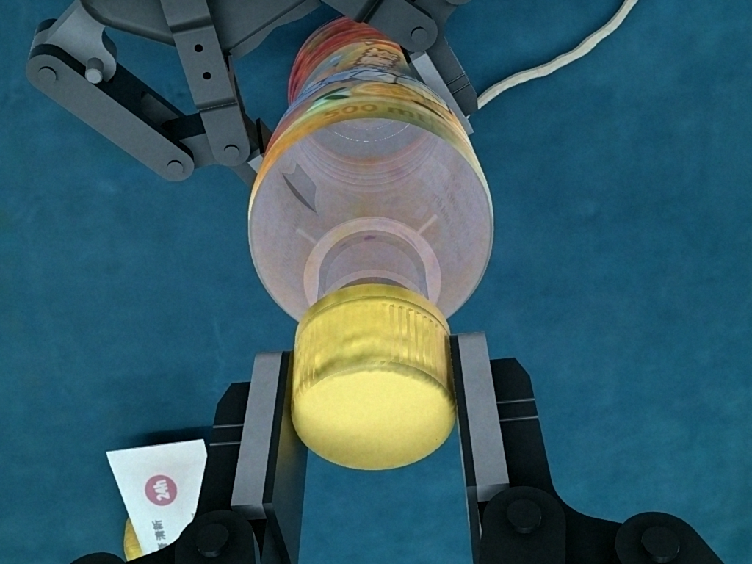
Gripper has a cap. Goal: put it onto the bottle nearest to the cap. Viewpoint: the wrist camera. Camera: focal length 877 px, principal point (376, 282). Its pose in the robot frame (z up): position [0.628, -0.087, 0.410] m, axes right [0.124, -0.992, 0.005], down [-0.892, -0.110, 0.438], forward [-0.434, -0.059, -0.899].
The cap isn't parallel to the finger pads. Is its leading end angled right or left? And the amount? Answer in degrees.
0°
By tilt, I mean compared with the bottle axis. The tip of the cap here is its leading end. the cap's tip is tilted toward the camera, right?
yes
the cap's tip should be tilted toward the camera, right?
no
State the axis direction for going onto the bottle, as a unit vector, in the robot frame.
[0.00, 0.00, -1.00]
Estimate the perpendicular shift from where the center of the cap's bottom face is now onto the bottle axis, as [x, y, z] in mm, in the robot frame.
[-4.5, -0.6, 0.0]
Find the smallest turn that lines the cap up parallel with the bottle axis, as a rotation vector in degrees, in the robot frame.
[-2, 14, 0]
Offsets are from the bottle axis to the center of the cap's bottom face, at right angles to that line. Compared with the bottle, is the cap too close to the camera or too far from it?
Too close
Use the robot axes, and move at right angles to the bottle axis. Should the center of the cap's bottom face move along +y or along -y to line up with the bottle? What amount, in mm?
-y, 1 mm
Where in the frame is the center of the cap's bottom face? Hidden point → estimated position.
(373, 343)
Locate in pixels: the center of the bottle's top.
(373, 322)
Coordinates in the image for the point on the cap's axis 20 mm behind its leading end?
(374, 420)
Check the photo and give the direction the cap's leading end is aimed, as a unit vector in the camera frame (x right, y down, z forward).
[-0.01, -0.64, 0.76]
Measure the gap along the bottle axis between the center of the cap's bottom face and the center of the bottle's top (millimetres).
17 mm
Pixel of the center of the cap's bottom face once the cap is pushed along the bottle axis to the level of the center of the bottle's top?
(372, 303)
